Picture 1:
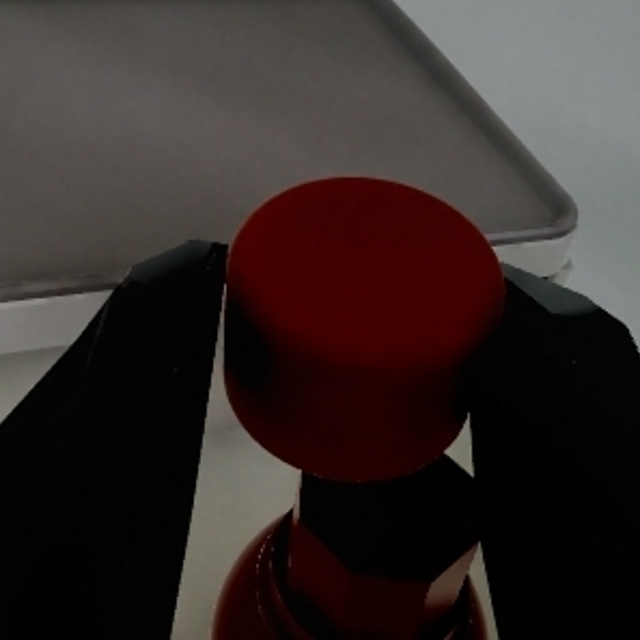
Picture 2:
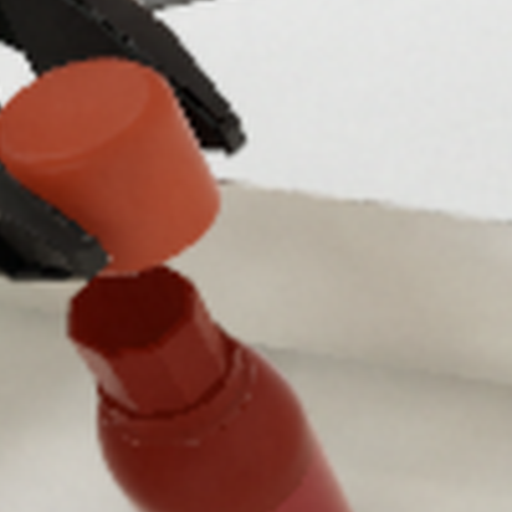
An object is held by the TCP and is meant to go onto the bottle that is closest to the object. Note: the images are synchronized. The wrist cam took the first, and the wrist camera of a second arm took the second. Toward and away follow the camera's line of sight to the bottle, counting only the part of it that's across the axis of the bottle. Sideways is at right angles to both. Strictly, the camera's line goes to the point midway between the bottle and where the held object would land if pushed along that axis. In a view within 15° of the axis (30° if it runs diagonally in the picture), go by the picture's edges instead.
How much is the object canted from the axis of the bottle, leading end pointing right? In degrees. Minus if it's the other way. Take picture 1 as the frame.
0

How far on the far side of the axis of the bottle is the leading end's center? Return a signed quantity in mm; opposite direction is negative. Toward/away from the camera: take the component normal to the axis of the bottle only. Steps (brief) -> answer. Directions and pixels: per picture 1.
Picture 1: leading end at [347, 374], bottle at [389, 496]
Picture 2: leading end at [138, 217], bottle at [131, 308]
Let g be the gap along the axis, d the offset away from picture 1's camera, and s the offset to the right in picture 1
s ≈ -8.8 mm
In picture 1 it looks 12.2 mm out along the axis: 0.62 g + 0.79 d + 0.05 s = 12.2
In picture 2 it looks 12.5 mm out along the axis: 0.77 g - 0.62 d - 0.14 s = 12.5
Solving: g = 16.9 mm, d = 2.8 mm
Final answer: +2.8

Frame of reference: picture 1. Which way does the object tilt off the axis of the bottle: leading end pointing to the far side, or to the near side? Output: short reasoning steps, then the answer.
If it were straight, the object would be seen about 45° from end-on
It's seen about 39° from end-on
Its rear end leans 45 - 39 = 6° to the near side, so its leading end points to the far side
Final answer: Far side
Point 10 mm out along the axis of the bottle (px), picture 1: [403, 446]
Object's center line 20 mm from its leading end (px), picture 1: [369, 257]
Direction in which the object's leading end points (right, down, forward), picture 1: [-0.08, 0.72, 0.69]
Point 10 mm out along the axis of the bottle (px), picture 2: [106, 266]
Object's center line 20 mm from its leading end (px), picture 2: [76, 108]
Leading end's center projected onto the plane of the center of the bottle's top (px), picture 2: [178, 291]
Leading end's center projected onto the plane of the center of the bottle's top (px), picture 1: [329, 461]
